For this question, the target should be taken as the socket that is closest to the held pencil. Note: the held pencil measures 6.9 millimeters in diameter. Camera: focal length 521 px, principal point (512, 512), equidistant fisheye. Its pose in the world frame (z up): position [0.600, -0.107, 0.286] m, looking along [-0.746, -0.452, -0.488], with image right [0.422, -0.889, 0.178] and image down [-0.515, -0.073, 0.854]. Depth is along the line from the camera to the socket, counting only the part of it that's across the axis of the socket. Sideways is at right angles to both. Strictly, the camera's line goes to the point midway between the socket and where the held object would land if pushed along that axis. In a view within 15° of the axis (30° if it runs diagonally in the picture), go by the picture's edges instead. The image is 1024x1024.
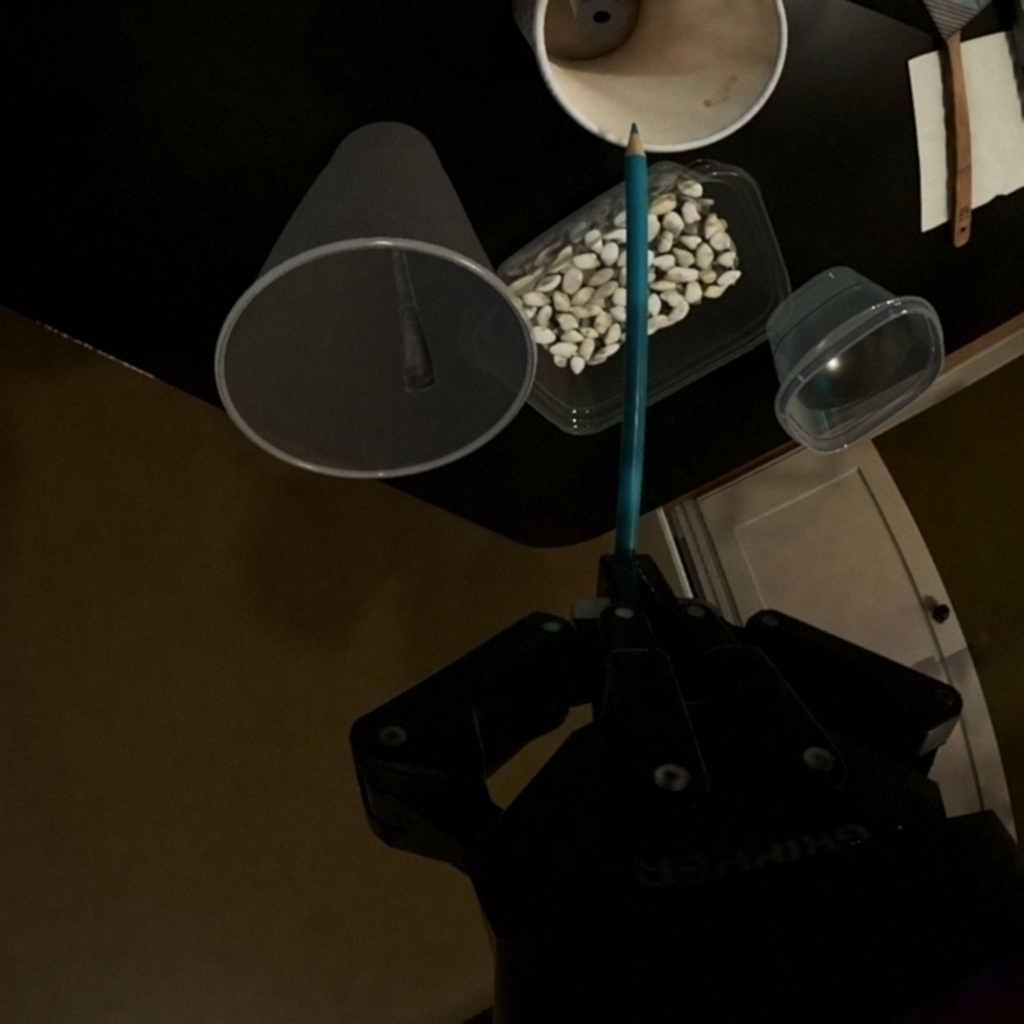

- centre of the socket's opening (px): (601, 16)
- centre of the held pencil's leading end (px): (633, 122)
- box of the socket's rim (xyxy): [592, 10, 610, 23]
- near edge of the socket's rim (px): (599, 10)
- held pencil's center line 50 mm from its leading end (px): (637, 258)
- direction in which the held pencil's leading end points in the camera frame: [0.03, -0.98, -0.21]
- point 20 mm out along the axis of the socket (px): (610, 43)
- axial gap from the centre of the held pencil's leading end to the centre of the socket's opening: 74.7 mm
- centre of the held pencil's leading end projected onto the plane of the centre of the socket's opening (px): (595, 1)
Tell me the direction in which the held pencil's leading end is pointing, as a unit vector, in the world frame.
[0.67, 0.14, -0.73]
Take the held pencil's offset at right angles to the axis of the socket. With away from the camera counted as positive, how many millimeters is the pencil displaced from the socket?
-9.5 mm
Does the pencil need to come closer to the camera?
No.
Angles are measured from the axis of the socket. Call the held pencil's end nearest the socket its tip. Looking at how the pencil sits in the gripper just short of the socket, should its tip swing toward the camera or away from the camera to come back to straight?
Its tip should swing 9° away from the camera.
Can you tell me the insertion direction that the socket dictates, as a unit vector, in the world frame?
[0.48, 0.16, -0.86]
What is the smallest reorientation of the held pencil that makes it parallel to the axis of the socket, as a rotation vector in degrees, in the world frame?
[-1, 13, 2]
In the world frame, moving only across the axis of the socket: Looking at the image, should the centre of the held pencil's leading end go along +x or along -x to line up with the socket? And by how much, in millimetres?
-x, 4.8 mm
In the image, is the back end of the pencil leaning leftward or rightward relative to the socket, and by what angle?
Leftward, 10°
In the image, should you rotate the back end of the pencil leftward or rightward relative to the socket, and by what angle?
Rightward, 10°
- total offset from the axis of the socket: 9.5 mm
